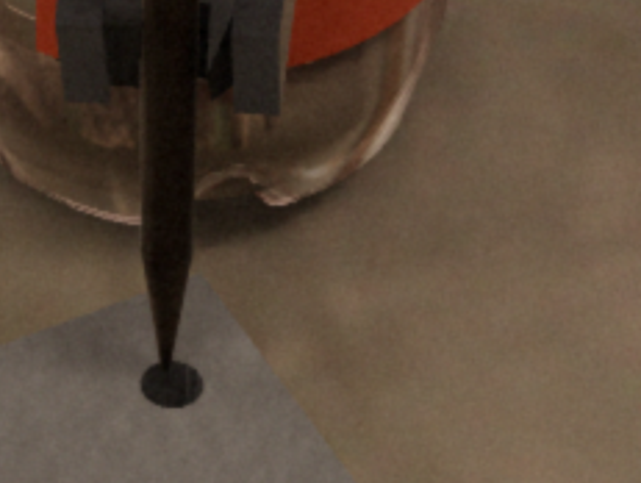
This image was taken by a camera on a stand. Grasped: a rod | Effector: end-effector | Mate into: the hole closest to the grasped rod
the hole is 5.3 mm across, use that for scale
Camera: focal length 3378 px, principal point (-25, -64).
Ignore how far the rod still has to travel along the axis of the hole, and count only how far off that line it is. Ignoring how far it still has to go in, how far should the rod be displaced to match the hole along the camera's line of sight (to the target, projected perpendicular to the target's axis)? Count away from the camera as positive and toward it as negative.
-2 mm
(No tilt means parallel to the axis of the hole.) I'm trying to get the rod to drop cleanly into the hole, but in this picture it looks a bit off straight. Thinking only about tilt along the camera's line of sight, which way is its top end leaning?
Toward the camera
